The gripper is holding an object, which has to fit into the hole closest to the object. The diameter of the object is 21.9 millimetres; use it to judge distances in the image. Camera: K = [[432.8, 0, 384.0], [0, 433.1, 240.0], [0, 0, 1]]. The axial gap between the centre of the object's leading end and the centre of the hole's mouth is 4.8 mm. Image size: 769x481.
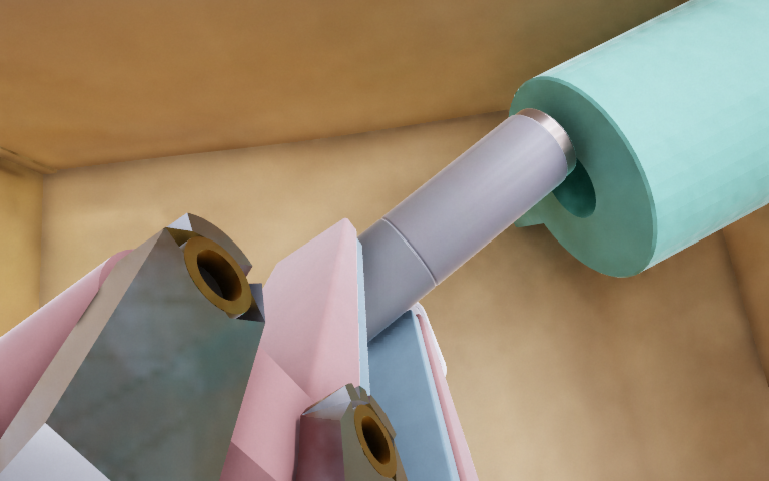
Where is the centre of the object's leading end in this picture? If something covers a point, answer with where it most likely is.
(544, 141)
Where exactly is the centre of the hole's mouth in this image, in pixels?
(567, 182)
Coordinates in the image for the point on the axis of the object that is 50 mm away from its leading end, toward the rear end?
(397, 260)
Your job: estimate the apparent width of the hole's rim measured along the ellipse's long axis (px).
80 px
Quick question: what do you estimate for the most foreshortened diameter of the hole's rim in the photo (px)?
40 px
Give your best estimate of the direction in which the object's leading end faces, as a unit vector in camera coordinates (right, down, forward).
[0.78, -0.62, 0.10]
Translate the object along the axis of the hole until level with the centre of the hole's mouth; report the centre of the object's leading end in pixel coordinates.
(560, 133)
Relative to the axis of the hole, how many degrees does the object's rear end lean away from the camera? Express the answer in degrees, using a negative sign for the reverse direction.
-2
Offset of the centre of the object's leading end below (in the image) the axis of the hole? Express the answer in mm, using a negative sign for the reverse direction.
-12.6
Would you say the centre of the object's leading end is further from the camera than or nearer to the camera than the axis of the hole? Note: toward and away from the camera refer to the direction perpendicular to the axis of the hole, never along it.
Nearer
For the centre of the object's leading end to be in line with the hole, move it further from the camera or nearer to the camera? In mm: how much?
Further, 8.7 mm
